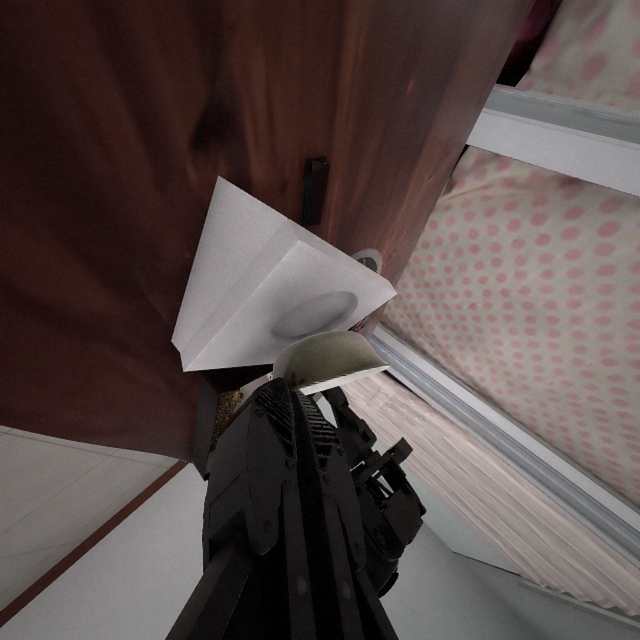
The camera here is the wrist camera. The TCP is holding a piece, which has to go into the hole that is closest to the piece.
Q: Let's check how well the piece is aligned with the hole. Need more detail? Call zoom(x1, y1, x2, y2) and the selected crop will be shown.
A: zoom(230, 260, 410, 440)
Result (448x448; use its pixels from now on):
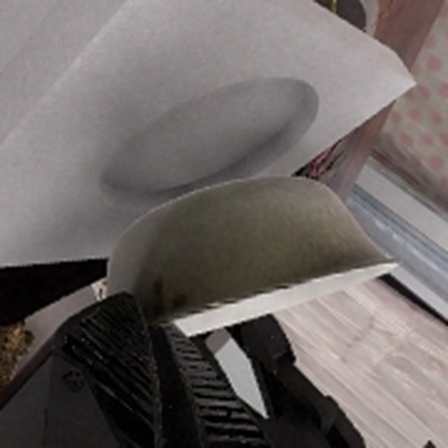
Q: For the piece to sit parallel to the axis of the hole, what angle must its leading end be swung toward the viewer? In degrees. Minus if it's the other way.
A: -4
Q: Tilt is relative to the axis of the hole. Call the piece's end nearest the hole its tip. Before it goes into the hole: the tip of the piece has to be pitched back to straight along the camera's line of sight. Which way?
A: Away from the lens
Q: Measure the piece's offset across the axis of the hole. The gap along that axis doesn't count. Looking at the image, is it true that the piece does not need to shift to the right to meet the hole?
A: No
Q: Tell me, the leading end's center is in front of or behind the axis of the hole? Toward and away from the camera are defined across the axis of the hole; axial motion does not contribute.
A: Behind
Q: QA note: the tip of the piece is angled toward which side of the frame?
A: Right
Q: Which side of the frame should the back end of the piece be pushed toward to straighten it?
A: Right
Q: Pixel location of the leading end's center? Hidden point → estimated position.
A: x=216, y=203
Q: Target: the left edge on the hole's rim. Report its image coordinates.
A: x=105, y=203
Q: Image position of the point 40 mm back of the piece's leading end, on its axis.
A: x=246, y=310
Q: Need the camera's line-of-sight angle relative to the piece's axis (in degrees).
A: 75°
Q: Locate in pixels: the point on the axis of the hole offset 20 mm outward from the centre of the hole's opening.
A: x=235, y=199
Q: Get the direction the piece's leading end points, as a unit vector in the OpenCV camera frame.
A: [-0.27, -0.90, 0.34]
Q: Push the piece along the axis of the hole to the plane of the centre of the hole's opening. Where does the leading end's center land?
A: x=200, y=169
